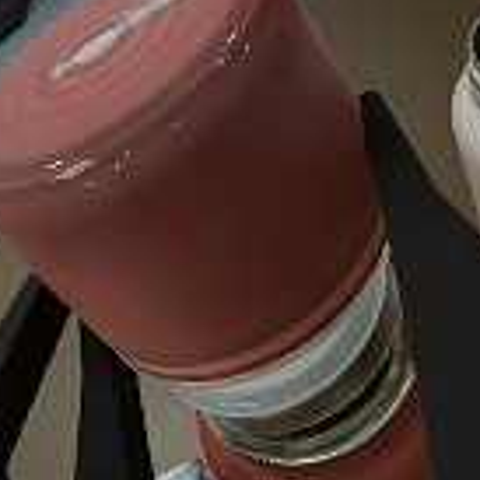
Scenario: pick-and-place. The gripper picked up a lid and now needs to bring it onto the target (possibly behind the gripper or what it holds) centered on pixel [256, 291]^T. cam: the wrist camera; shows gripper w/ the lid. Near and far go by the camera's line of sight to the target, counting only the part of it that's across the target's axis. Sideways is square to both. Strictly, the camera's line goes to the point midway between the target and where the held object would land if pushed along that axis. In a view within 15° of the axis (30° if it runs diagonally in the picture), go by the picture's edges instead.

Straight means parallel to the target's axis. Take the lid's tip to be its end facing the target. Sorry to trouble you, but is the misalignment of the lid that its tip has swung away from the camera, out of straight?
No
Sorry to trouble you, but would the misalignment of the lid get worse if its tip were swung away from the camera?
No
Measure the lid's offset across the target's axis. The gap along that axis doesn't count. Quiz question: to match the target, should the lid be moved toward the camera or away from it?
Toward it
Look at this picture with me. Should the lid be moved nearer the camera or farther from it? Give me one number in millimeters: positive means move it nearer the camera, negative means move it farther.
+5.3 mm
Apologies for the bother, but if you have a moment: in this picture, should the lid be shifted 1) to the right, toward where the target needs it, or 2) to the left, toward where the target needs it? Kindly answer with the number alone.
2
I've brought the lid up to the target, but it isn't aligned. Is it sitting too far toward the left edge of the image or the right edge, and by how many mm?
The right edge, 3.4 mm
